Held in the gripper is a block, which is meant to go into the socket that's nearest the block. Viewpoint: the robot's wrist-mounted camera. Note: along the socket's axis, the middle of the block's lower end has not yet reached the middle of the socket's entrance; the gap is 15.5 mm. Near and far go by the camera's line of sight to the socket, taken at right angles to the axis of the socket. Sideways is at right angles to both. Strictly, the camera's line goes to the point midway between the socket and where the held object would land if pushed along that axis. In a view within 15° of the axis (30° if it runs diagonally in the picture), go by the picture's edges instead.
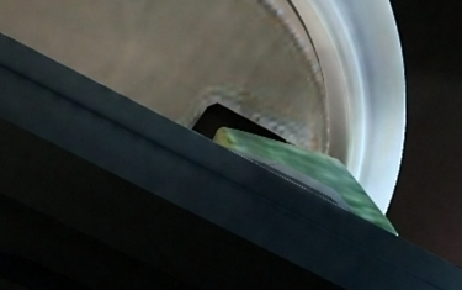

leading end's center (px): [253, 201]
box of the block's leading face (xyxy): [164, 121, 341, 270]
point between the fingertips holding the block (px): [256, 257]
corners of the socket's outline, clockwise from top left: [212, 99], [318, 154], [232, 266], [119, 227]
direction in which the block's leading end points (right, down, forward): [-0.25, -0.35, 0.90]
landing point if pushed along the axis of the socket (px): [228, 160]
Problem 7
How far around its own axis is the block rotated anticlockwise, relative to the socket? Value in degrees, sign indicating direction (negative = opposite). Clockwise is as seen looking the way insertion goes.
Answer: +13
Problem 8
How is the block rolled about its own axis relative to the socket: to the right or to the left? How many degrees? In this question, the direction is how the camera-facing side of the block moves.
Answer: 13° left
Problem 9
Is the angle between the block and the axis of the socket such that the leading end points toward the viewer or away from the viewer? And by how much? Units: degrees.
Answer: 8° away
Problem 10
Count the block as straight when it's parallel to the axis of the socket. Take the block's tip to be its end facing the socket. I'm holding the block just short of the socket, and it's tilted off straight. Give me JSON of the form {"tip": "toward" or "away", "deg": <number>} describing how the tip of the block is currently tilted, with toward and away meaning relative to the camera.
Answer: {"tip": "away", "deg": 8}
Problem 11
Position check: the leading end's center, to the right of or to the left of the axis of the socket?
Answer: right
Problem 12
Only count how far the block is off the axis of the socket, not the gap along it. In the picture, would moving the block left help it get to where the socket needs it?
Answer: Yes
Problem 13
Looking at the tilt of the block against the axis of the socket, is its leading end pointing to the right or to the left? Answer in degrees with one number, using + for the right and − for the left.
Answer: +3
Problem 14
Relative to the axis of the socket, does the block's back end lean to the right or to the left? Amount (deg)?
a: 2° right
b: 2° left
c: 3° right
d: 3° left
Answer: d
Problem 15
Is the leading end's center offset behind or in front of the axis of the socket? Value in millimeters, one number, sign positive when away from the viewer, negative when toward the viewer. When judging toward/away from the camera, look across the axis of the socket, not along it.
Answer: -6.7
